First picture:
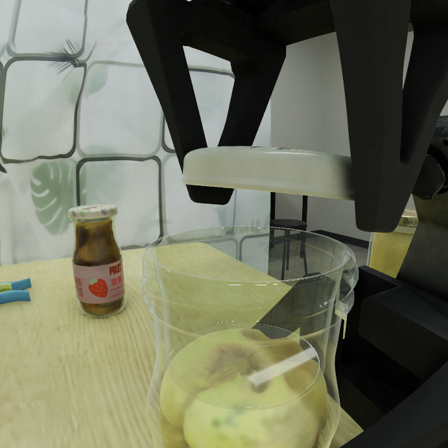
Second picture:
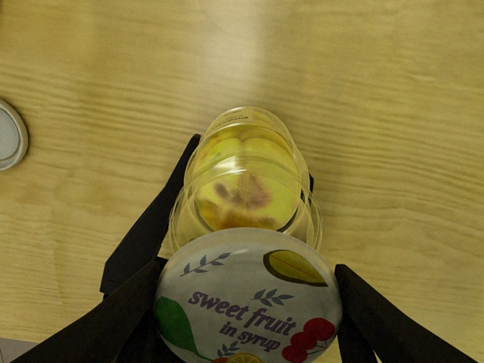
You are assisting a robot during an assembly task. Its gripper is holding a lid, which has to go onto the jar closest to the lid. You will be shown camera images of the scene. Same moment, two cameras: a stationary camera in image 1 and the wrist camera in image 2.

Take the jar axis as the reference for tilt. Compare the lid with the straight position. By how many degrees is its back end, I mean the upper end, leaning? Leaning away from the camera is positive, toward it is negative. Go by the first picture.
+4°
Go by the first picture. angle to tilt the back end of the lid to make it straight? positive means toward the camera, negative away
+4°
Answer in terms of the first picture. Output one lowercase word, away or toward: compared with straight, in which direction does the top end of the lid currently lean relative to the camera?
away
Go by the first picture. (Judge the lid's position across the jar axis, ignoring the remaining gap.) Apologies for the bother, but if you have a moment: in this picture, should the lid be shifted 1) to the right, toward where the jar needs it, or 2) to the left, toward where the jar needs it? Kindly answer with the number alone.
2
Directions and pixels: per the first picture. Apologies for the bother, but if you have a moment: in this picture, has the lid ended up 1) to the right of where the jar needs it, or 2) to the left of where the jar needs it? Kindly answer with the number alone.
1
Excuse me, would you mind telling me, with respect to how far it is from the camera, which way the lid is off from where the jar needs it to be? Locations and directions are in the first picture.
Too far from the camera
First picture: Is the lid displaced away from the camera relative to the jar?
Yes
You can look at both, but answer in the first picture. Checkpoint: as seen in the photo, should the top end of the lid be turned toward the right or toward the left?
left
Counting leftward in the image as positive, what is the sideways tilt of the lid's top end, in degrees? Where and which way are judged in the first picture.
-4°
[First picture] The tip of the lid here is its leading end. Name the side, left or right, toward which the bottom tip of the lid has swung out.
left
